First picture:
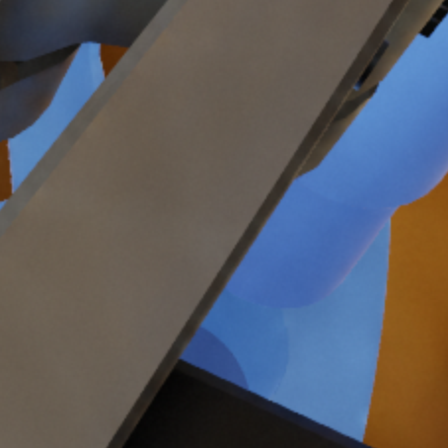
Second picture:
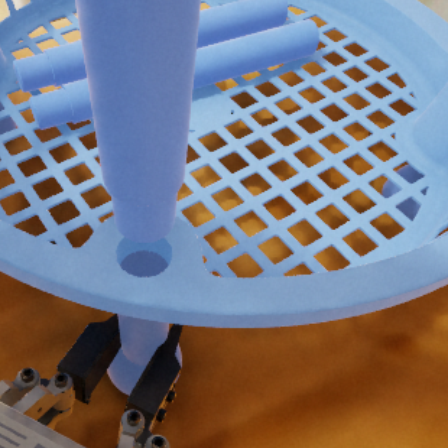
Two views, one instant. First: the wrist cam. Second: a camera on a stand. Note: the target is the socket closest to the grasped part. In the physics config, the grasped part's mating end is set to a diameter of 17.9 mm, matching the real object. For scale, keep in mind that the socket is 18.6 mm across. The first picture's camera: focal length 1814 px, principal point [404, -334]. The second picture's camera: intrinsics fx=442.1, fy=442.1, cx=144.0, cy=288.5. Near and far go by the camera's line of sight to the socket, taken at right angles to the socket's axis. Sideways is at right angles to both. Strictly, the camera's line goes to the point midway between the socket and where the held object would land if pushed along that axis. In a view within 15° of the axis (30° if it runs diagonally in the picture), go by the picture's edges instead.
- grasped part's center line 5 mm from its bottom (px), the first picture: [283, 198]
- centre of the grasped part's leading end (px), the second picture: [145, 219]
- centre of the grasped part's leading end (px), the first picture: [264, 227]
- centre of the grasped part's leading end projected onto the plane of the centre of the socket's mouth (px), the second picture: [144, 254]
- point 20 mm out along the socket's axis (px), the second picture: [144, 214]
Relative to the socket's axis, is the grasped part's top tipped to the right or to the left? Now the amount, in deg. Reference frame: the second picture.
left, 1°
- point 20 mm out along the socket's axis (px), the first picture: [263, 219]
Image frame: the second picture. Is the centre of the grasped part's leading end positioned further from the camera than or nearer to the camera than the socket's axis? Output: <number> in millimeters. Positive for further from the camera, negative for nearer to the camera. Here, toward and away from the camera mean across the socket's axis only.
-1
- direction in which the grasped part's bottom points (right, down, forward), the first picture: [-0.41, 0.72, 0.56]
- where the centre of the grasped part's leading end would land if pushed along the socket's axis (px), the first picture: [205, 332]
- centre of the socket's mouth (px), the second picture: [144, 253]
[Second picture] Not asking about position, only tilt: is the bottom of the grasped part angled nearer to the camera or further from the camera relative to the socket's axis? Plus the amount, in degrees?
further, 3°
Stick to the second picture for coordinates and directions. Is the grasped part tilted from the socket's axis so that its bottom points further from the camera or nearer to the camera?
further
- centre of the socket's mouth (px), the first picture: [200, 333]
